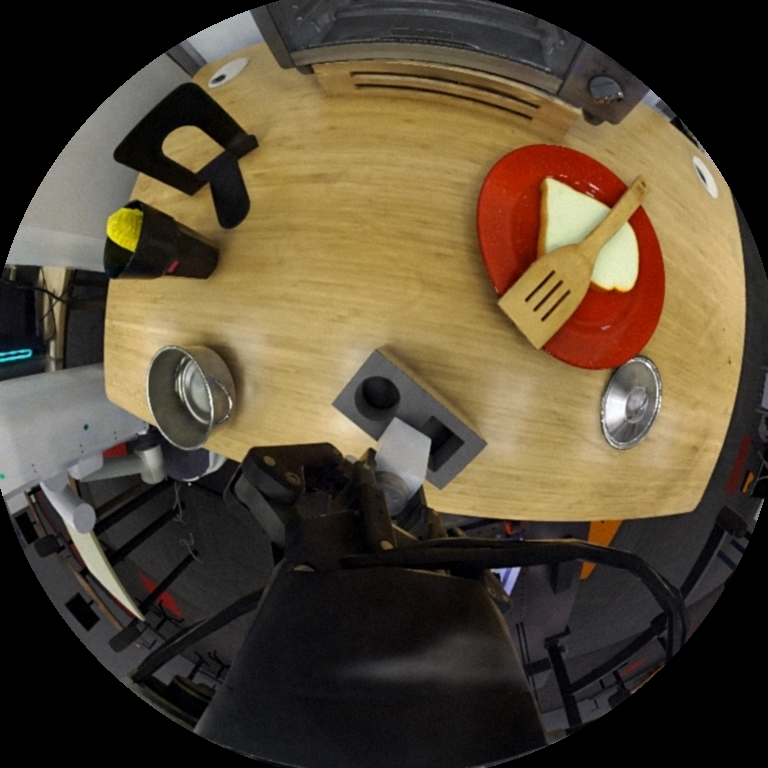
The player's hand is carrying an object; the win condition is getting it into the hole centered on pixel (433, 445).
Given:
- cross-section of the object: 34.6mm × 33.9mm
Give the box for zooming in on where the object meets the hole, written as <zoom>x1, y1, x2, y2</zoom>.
<zoom>270, 340, 470, 540</zoom>
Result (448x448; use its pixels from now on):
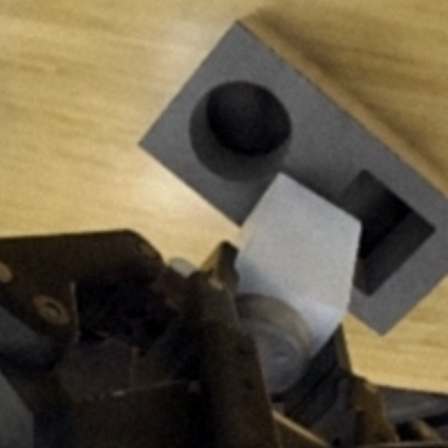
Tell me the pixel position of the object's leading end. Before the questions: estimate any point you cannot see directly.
[296, 231]
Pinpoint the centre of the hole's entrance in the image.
[367, 235]
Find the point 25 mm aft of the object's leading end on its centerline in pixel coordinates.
[282, 270]
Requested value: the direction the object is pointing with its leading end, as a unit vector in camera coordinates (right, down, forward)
[0.23, -0.33, 0.92]
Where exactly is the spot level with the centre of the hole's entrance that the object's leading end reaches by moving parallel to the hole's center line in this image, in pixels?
[297, 221]
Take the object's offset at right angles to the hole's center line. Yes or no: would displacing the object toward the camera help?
No
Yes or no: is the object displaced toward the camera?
Yes
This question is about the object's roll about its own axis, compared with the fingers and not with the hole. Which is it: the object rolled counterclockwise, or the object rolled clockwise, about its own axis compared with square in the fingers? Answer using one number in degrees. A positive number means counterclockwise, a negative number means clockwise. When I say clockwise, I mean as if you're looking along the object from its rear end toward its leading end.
7
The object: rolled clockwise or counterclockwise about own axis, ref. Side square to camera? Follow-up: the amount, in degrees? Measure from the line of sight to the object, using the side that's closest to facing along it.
16 deg clockwise
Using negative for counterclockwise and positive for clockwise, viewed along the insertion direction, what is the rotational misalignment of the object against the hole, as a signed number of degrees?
-8°
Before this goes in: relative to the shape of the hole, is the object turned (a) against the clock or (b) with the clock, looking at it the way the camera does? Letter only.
a
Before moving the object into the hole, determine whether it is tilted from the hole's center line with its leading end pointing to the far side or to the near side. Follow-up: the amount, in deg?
9 deg to the near side
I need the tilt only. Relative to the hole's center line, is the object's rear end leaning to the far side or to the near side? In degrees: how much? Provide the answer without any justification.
9 deg to the far side
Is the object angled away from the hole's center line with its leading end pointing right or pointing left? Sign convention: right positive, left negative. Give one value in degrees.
8
